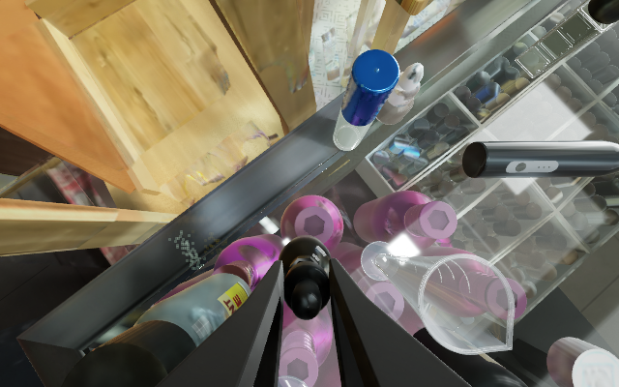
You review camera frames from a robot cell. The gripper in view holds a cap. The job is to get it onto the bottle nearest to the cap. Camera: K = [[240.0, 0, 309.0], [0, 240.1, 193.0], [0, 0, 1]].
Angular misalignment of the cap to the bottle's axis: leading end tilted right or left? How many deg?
Right, 0.2 degrees
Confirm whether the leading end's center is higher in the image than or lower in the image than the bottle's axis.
Lower
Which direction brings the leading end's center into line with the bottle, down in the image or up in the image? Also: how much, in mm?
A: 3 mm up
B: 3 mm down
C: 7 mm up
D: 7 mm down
A
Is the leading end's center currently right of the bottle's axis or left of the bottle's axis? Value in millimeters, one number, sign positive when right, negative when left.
1
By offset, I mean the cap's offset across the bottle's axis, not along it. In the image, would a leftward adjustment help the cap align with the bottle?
Yes
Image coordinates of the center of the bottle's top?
[304, 273]
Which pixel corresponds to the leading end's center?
[306, 283]
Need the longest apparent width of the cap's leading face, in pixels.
46 px
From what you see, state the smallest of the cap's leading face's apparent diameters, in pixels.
44 px
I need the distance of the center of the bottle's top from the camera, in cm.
13.5 cm
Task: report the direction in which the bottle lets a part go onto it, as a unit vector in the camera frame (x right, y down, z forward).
[-0.01, 0.13, 0.99]
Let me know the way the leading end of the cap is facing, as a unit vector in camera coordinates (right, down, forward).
[0.00, 0.13, 0.99]
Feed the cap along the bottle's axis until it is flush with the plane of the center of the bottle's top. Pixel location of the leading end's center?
[307, 279]
